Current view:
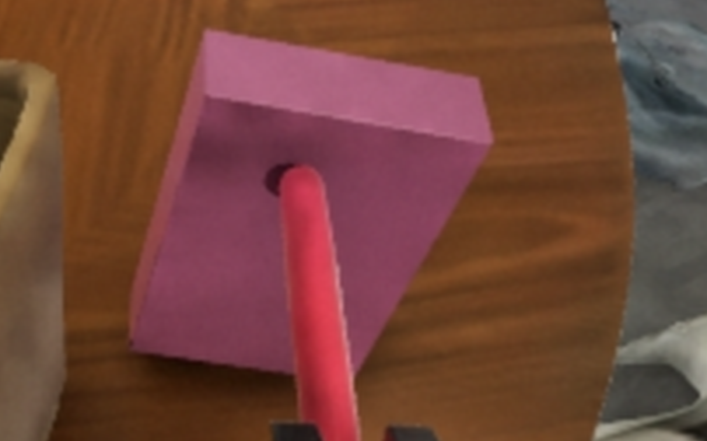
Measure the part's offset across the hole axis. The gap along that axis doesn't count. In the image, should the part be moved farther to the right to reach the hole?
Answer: No
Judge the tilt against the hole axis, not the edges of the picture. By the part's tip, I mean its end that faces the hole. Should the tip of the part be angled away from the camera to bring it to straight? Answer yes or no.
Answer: no
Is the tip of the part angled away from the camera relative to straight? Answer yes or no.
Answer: yes
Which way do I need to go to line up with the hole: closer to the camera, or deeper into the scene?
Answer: Deeper into the scene.
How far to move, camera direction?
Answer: 9.6 mm away from the camera.
